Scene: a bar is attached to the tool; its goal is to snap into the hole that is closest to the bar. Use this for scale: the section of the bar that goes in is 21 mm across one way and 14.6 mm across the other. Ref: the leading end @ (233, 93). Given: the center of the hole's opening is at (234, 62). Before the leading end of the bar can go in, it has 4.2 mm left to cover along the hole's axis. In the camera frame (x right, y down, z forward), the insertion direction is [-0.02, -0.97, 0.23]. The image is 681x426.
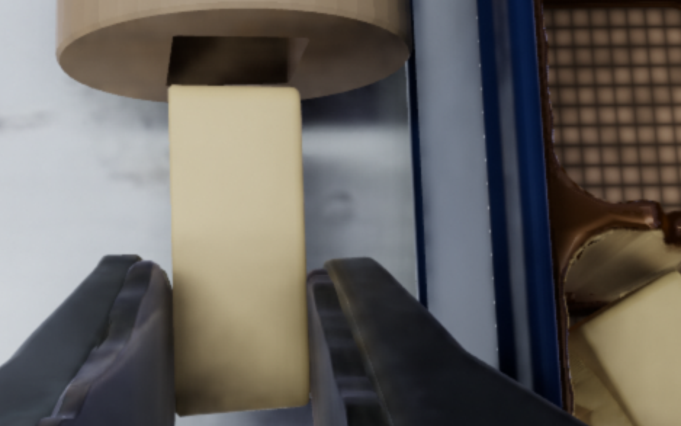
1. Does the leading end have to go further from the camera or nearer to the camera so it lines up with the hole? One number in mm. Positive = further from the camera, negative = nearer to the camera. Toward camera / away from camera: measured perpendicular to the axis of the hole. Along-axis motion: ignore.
2

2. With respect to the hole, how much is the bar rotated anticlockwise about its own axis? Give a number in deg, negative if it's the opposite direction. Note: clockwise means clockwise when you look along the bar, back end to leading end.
4

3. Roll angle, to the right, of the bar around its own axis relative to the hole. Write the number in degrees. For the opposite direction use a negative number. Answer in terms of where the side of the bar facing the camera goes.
-4

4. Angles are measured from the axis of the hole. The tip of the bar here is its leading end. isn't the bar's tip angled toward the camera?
yes

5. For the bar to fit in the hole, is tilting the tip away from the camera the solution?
Yes
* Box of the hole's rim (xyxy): [166, 35, 307, 86]
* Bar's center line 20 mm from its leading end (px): (239, 266)
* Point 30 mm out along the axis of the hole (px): (240, 318)
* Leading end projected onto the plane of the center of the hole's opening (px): (232, 57)
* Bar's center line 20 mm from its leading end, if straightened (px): (237, 265)
